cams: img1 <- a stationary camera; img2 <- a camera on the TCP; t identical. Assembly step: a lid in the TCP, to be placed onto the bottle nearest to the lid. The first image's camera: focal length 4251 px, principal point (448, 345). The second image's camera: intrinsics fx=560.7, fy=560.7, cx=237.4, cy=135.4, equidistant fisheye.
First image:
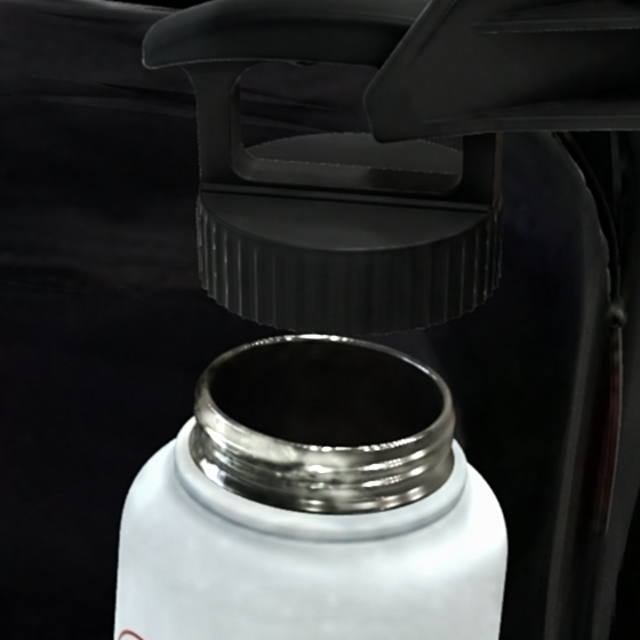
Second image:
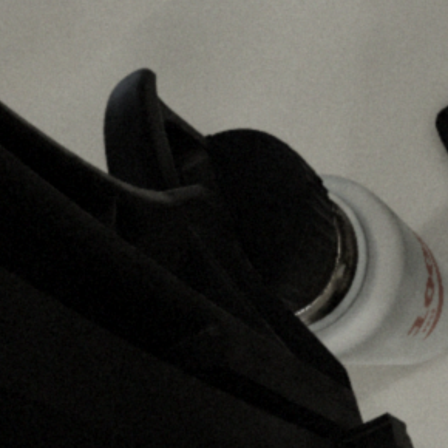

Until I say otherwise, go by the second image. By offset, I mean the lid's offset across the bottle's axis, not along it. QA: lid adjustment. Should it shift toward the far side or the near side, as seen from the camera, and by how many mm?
Far side, 4.0 mm
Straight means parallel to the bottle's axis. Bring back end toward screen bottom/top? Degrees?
Toward screen bottom, 4°
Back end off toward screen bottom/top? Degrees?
Toward screen top, 4°
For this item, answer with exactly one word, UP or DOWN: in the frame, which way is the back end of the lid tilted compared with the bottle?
UP
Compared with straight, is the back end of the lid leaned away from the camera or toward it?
Away from the camera
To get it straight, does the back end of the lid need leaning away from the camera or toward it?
Toward the camera
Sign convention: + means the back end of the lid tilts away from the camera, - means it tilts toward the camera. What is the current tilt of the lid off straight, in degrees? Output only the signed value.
+3
